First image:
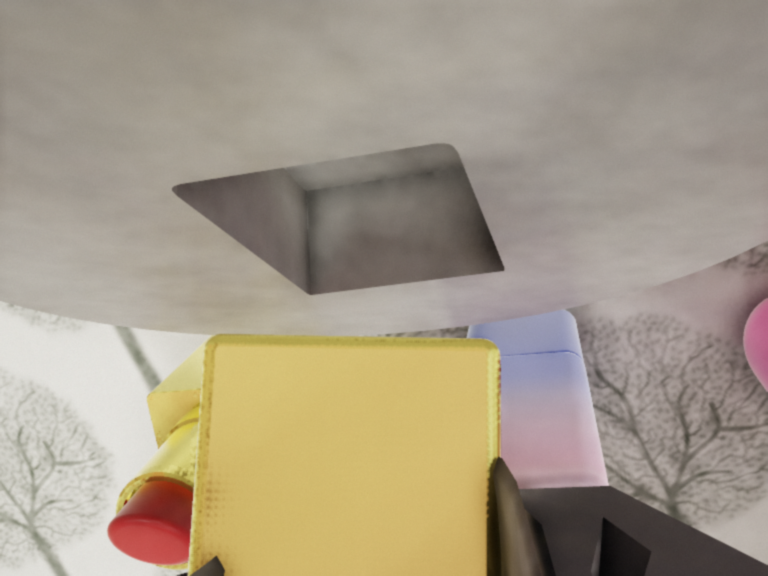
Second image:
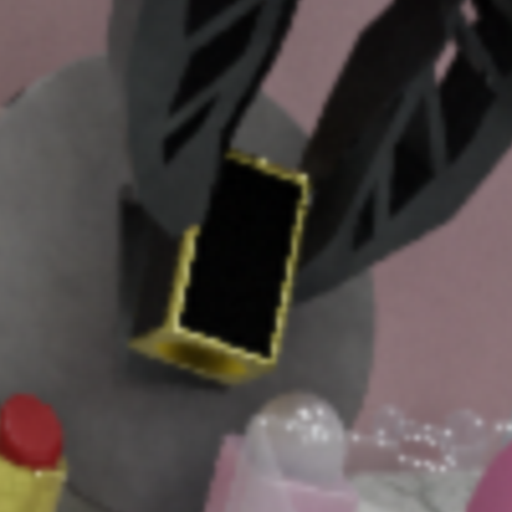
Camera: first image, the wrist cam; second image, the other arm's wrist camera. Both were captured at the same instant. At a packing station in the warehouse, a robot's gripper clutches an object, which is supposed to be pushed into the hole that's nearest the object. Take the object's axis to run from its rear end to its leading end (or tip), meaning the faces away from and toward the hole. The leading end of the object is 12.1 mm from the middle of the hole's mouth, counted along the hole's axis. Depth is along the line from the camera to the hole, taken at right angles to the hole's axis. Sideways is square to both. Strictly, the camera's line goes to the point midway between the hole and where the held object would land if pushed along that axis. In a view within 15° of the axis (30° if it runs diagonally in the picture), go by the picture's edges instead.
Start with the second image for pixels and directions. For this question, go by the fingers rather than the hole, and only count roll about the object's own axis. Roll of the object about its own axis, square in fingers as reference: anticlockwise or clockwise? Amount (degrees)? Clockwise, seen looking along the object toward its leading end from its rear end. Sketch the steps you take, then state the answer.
Across its leading end, its midline runs from (180, 366) to (217, 181)
Square in the fingers, that would run from (176, 365) to (221, 182)
So it's rolled about 2° anticlockwise
Answer: 2° anticlockwise
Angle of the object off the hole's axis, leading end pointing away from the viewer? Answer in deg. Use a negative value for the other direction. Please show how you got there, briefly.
Leading end at (199, 273)
20 mm back along its center line: (239, 253)
If it were straight, that would be at (249, 251)
The difference has a component of 9.4 px toward the viewer
At about 4.92 px/mm, that's 9.4 / 4.92 = 1.9 mm
Its rear end leans asin(1.9 / 20) = 5° that way, so its leading end points away from the viewer
Answer: 5
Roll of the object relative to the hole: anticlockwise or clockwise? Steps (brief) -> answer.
Across its leading end, its midline runs from (180, 366) to (217, 181)
Matched to the hole, that would run from (198, 371) to (199, 176)
So it's rolled about 12° clockwise
Answer: clockwise
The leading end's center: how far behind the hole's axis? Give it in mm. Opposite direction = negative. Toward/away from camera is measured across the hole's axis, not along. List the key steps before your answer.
The second image: leading end at (199, 273), hole at (174, 287)
The first image: leading end at (363, 364), hole at (364, 236)
Let g be the gap along the axis, d the offset away from the second image's camera, and s the offset downward in the second image
s ≈ -0.5 mm
In the second image it looks 5.2 mm out along the axis: 0.47 g + 0.88 d = 5.2
In the first image it looks 11.5 mm out along the axis: 0.95 g - 0.21 d + 0.25 s = 11.5
Solving: g = 12.1 mm, d = -0.6 mm
Answer: -0.6
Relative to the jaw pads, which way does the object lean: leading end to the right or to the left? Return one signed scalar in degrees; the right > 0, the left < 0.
2
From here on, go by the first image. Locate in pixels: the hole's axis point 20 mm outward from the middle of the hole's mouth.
(377, 453)
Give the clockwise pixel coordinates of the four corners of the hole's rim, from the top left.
(164, 186), (453, 140), (505, 270), (309, 295)
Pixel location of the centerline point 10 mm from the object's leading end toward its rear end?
(360, 479)
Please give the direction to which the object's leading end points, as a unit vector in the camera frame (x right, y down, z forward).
[0.02, -0.97, 0.22]
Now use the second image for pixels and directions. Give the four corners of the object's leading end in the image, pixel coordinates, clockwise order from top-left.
(164, 161), (270, 201), (233, 386), (126, 347)
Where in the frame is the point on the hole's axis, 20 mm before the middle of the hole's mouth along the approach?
(222, 266)
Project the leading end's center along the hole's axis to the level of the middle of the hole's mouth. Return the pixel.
(171, 285)
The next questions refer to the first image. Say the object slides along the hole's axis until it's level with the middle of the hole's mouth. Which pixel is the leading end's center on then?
(356, 236)
